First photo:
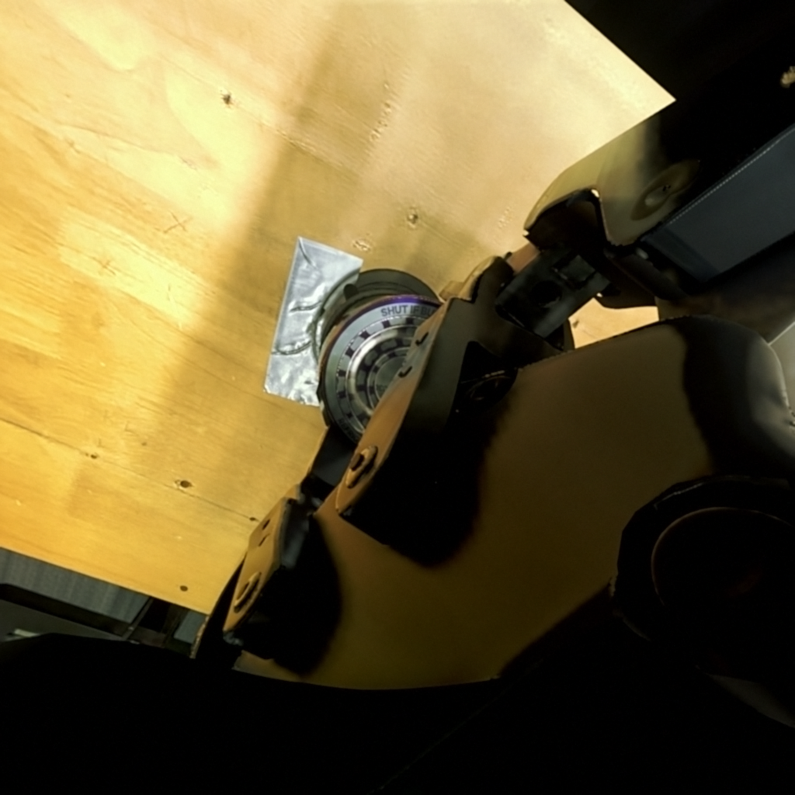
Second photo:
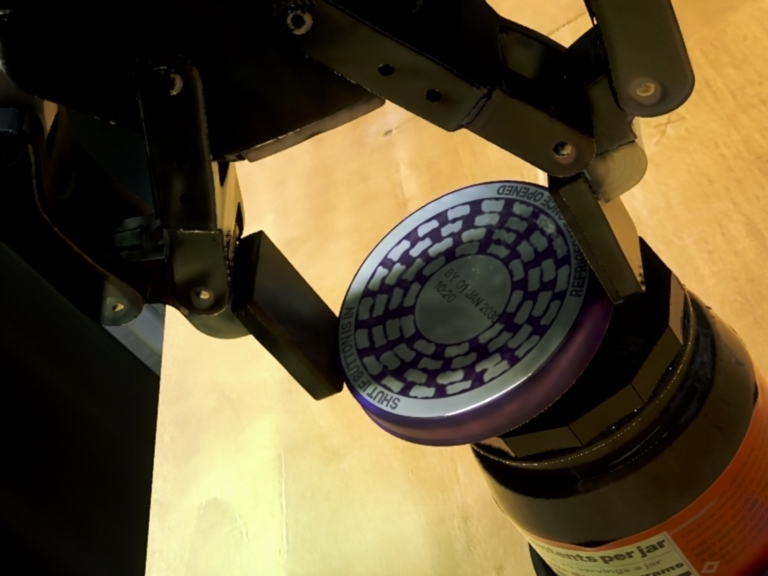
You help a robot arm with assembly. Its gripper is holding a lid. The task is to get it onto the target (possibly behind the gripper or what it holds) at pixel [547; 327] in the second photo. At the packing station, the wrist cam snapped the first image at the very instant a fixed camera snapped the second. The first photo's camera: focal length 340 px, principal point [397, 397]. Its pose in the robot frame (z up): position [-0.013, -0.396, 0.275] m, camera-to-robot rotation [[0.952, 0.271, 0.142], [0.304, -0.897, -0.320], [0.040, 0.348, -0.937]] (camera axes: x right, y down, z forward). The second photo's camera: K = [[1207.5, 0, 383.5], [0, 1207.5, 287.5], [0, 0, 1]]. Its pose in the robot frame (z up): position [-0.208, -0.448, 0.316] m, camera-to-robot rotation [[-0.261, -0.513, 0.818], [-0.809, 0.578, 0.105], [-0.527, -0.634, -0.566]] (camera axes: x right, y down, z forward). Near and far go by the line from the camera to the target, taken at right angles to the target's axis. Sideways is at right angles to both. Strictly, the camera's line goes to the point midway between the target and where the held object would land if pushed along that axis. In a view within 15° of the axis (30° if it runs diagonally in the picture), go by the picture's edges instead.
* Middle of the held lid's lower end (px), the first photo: [407, 382]
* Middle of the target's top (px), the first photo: [385, 395]
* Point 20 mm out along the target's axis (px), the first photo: [386, 413]
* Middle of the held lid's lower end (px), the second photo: [476, 316]
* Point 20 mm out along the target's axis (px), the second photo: [506, 271]
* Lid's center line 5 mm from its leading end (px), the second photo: [467, 304]
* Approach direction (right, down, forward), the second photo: [0.53, 0.63, 0.57]
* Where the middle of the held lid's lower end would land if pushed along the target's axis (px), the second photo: [497, 343]
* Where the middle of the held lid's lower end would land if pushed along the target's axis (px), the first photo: [406, 375]
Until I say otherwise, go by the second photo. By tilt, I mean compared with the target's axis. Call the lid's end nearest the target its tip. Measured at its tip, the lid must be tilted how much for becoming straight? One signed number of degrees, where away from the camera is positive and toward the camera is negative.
-8.1°
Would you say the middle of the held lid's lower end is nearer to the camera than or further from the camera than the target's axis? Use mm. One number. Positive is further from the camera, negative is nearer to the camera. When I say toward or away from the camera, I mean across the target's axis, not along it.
6.2
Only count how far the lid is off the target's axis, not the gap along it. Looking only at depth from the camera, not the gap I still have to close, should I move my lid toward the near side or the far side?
Toward the near side.
